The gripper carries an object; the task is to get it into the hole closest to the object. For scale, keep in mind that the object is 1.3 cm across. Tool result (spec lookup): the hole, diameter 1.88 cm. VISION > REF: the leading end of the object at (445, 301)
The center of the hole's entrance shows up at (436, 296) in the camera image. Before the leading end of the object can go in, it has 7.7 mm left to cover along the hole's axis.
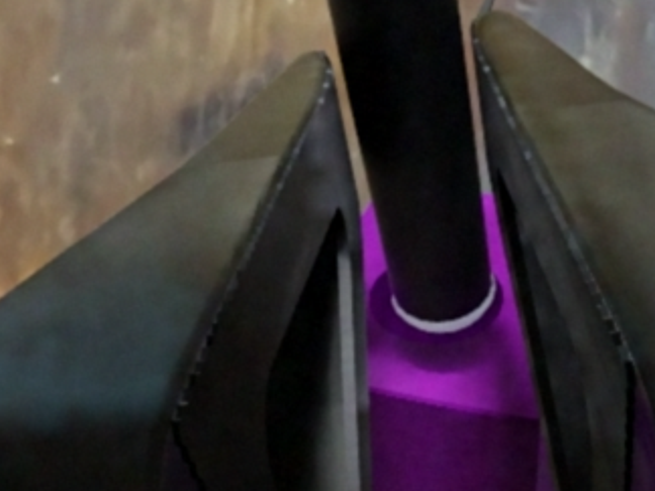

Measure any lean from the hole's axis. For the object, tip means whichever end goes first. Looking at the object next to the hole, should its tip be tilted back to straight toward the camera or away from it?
Its tip should be tilted back toward the camera.
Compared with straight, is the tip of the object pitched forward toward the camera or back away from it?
The tip is pitched back away from the camera.
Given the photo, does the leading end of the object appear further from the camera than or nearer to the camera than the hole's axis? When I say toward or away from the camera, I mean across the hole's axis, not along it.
nearer
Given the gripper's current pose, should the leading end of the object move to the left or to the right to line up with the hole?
left
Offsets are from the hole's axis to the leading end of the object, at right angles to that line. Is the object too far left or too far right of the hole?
right
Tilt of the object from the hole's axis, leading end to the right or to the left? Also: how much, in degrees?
5° right
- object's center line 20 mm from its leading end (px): (425, 189)
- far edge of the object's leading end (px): (443, 266)
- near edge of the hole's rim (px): (437, 344)
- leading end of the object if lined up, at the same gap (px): (434, 254)
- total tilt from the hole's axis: 9°
